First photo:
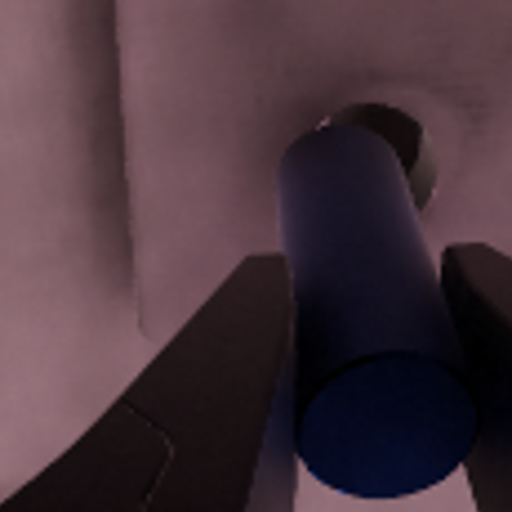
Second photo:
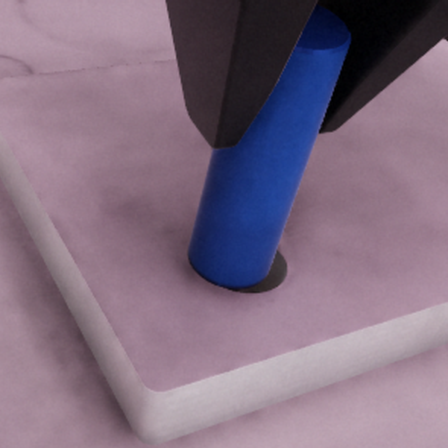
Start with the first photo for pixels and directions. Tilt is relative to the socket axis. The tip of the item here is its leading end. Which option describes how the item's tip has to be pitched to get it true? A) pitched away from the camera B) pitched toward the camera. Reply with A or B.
A
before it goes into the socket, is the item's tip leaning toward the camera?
yes
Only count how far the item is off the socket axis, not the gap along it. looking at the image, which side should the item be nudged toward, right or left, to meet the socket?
right
